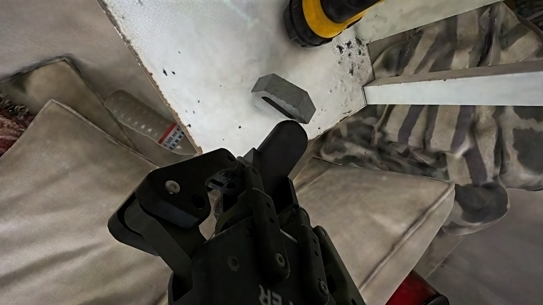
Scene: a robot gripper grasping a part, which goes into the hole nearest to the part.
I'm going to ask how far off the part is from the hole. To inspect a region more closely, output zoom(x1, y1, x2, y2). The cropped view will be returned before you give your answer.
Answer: zoom(240, 50, 370, 180)
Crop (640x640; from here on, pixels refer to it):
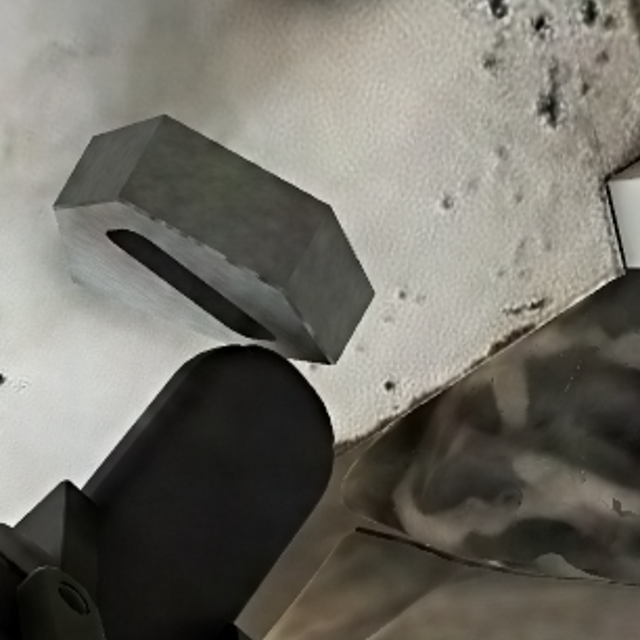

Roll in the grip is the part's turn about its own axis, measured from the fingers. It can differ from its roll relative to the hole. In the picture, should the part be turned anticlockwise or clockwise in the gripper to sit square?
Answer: anticlockwise

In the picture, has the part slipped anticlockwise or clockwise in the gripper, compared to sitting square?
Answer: clockwise

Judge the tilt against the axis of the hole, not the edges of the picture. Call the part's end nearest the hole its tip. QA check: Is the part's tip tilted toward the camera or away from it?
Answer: The tip is tilted 14° away from the camera.

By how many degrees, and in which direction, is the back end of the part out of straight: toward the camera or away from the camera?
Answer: 14°, toward the camera

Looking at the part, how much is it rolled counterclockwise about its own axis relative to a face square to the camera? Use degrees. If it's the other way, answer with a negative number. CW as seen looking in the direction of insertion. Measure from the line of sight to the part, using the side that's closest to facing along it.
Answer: -26

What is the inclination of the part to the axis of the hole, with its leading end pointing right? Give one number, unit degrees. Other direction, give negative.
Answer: 8

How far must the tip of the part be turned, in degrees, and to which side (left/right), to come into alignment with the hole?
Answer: 8 degrees, left

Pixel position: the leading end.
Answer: (294, 378)

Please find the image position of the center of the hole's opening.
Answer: (192, 287)

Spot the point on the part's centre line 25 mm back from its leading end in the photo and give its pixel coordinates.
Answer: (222, 473)

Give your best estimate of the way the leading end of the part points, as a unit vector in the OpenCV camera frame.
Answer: [0.59, -0.76, 0.27]

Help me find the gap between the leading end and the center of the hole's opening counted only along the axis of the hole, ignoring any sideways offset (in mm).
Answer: 6.2

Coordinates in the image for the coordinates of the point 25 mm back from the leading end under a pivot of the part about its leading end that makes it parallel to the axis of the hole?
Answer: (232, 488)

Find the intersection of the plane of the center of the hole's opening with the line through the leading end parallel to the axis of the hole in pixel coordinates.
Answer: (309, 351)
